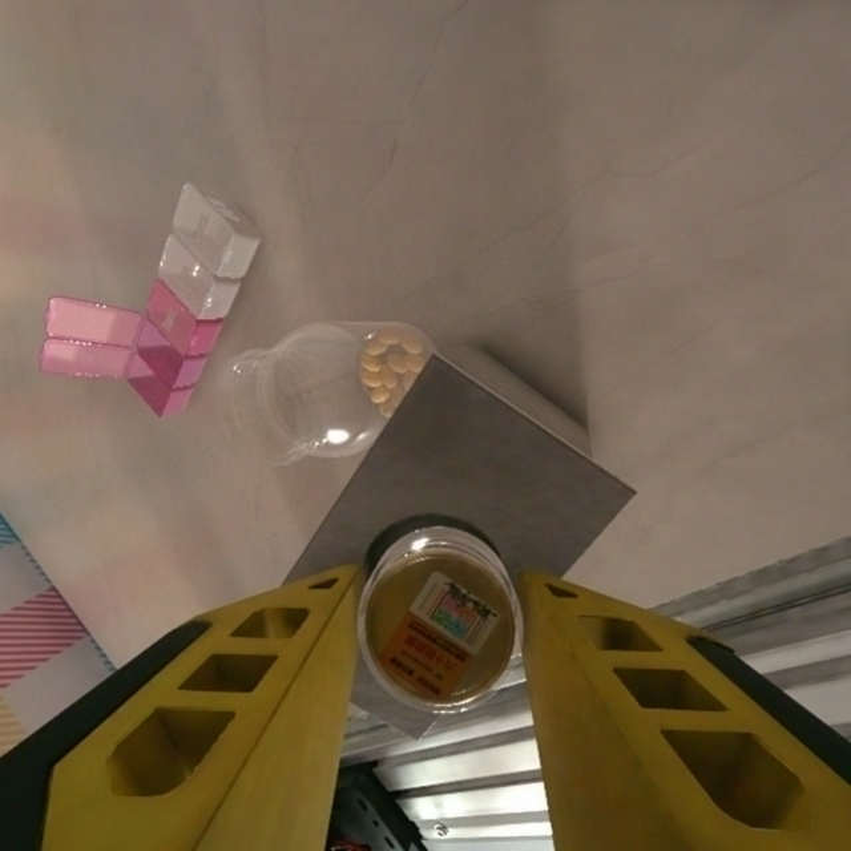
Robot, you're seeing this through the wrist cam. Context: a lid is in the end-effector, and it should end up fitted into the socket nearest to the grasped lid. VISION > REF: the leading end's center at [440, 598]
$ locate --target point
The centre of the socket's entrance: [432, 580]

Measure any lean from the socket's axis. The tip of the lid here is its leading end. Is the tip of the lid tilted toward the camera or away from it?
away
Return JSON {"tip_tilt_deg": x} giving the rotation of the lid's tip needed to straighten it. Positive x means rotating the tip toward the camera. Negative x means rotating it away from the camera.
{"tip_tilt_deg": 15.9}
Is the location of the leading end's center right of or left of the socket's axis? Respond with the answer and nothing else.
Right
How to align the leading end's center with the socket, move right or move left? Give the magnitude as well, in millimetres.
Left, 2.4 mm
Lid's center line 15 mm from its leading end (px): [438, 627]
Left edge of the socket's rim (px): [360, 576]
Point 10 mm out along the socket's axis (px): [431, 604]
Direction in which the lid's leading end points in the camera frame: [0.07, 0.06, 1.00]
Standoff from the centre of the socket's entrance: 7.4 mm
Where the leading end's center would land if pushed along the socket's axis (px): [440, 581]
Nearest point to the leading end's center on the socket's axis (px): [431, 597]
